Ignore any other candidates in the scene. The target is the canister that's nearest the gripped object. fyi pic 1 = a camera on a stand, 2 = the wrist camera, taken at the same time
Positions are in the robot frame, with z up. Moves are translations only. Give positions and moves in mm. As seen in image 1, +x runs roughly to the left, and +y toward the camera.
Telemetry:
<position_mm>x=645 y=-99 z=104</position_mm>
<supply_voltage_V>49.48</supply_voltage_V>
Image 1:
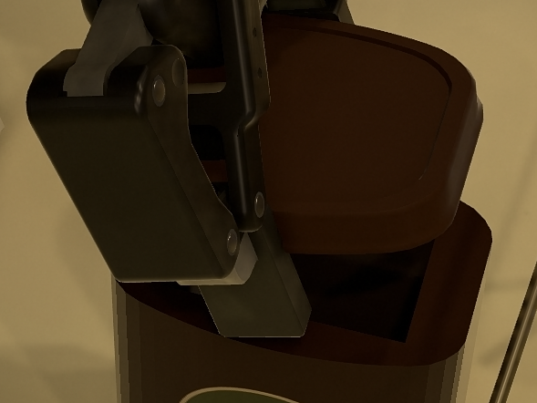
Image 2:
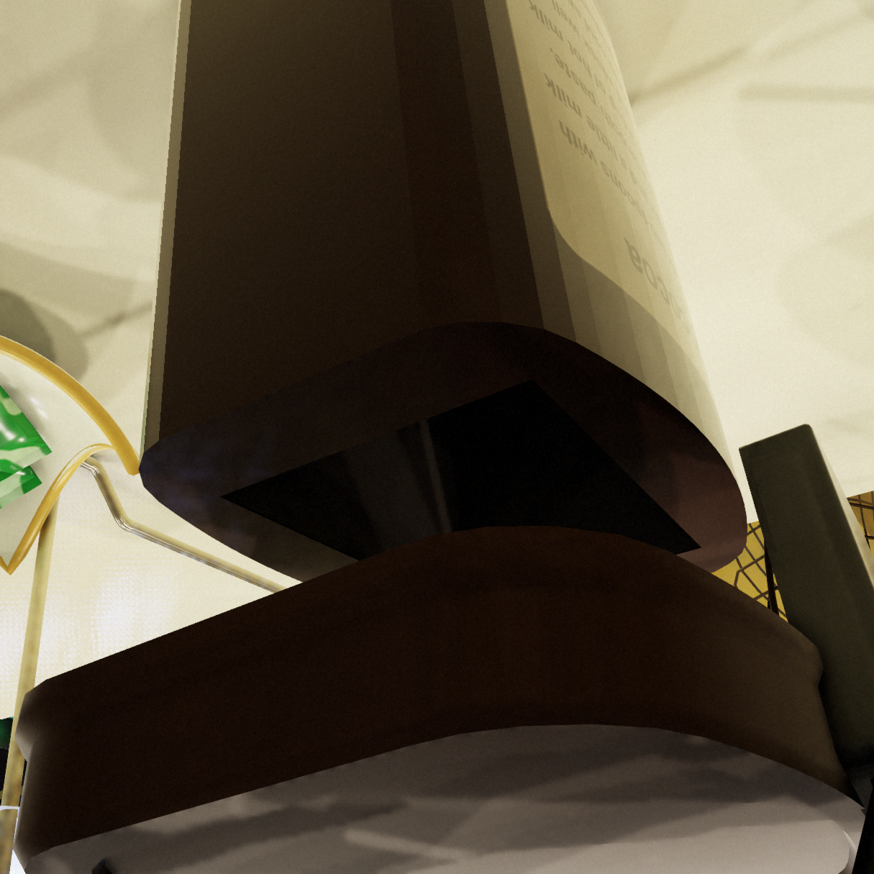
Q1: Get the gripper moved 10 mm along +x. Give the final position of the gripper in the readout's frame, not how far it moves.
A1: x=655 y=-99 z=104
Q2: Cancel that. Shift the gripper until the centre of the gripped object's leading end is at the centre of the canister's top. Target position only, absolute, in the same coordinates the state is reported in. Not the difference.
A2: x=635 y=-94 z=71
